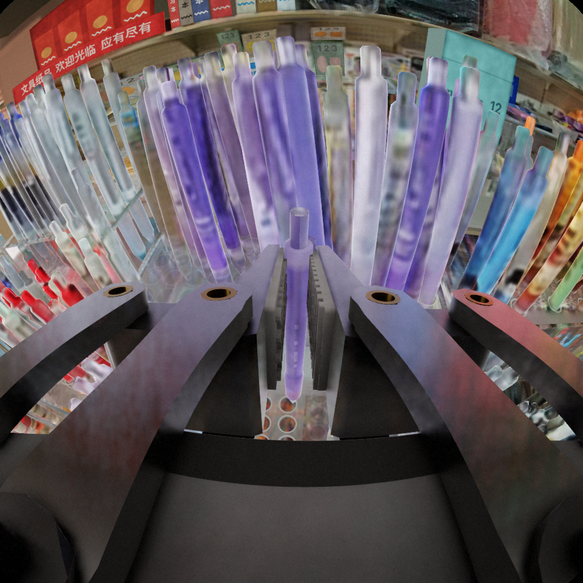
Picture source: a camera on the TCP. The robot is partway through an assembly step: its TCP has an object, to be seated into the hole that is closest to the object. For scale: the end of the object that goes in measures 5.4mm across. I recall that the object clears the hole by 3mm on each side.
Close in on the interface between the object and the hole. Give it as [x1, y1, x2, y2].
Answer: [240, 350, 340, 450]
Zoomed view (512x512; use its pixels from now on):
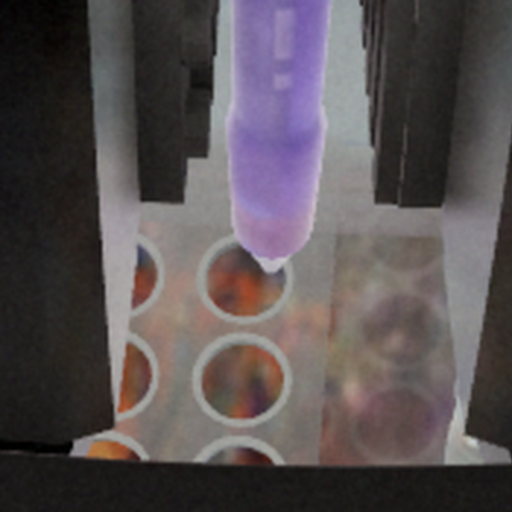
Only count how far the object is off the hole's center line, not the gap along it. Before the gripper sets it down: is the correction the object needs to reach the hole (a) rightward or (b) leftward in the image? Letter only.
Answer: b
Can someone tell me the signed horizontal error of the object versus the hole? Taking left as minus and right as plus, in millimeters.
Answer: +3.7 mm
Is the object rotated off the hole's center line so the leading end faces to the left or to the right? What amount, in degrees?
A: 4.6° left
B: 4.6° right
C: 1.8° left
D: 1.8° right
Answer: A
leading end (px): (270,269)
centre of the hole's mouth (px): (245,277)
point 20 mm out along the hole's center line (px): (235,237)
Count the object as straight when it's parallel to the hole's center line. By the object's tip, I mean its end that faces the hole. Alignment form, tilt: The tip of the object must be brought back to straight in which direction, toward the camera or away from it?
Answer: The tip must be brought back 6.2° away from the camera.
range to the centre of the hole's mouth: 20.7 cm
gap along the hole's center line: 4.4 mm
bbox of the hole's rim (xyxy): [204, 239, 286, 316]
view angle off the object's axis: 22.6°
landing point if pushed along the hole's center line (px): (272,277)
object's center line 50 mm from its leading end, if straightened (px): (250,145)
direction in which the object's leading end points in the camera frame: [-0.01, 0.71, 0.70]
